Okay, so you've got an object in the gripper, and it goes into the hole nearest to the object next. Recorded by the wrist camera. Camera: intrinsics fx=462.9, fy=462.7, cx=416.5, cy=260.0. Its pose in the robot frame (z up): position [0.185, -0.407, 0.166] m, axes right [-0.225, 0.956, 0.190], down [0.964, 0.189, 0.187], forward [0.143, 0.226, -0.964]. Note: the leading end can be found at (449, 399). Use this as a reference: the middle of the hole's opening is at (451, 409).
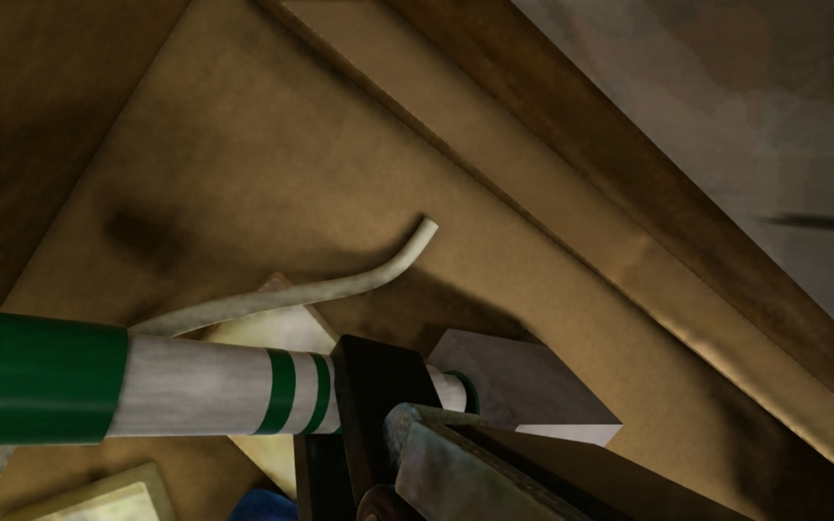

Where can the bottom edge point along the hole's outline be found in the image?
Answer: (450, 444)
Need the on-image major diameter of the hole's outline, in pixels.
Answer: 70
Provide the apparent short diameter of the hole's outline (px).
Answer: 48
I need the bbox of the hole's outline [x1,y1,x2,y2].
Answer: [428, 375, 476, 445]
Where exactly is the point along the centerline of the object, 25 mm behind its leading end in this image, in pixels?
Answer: (378, 395)
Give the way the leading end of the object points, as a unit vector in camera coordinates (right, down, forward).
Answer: [0.75, 0.22, 0.63]
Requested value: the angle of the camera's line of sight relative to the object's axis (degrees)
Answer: 44.6
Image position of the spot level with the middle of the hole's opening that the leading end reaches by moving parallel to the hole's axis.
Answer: (455, 399)
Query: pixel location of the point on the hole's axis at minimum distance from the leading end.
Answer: (445, 409)
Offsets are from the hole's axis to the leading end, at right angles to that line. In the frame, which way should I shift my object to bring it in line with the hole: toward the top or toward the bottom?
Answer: bottom
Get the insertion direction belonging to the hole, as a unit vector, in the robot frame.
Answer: [0.14, 0.90, -0.42]
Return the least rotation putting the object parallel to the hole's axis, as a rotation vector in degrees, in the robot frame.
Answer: [0, 0, 0]
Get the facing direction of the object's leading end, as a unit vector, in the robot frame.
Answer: [0.13, 0.90, -0.42]
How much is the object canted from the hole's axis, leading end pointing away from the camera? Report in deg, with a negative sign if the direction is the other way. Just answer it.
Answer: -0.2
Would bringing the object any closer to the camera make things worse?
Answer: Yes
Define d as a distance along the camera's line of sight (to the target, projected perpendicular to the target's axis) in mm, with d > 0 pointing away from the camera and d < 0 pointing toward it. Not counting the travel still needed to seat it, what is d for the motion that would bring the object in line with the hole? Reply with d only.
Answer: 1.6
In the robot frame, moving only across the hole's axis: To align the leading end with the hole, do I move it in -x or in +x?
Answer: +x
